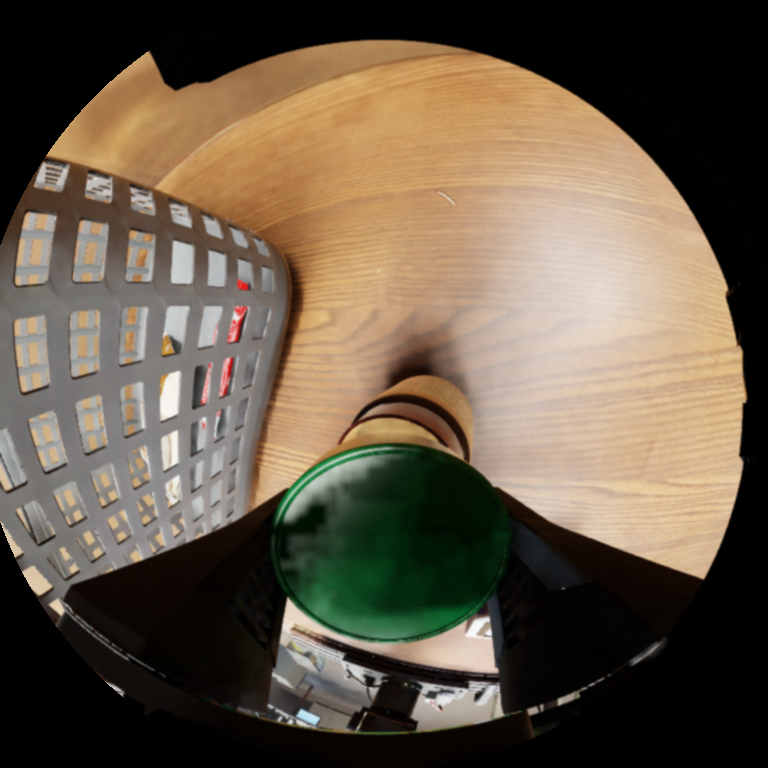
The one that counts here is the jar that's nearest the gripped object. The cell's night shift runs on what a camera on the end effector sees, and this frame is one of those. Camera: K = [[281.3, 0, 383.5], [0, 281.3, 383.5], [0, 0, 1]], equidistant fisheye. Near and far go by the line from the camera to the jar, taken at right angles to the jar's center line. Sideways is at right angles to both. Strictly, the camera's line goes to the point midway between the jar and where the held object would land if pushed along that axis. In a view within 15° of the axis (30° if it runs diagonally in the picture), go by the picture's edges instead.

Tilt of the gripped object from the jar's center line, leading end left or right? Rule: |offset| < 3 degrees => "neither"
left
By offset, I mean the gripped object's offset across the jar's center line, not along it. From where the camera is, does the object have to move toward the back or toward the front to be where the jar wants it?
back
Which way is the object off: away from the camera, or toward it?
toward
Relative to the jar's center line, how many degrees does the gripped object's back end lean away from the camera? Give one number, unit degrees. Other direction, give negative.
-22
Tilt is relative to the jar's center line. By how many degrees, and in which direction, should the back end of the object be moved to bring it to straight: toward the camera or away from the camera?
22°, away from the camera
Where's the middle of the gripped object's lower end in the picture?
x=390, y=532
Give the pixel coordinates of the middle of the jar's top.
x=392, y=476
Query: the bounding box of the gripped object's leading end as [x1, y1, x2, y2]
[289, 433, 488, 607]
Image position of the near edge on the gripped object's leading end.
x=432, y=440
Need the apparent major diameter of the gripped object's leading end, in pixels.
199 px
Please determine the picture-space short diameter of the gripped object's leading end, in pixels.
174 px
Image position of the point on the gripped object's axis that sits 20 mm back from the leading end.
x=392, y=564
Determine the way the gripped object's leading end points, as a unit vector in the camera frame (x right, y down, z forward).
[-0.01, 0.07, 1.00]
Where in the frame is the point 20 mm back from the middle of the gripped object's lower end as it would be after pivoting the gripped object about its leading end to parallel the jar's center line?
x=367, y=576
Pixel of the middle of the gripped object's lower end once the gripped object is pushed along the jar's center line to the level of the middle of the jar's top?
x=416, y=478
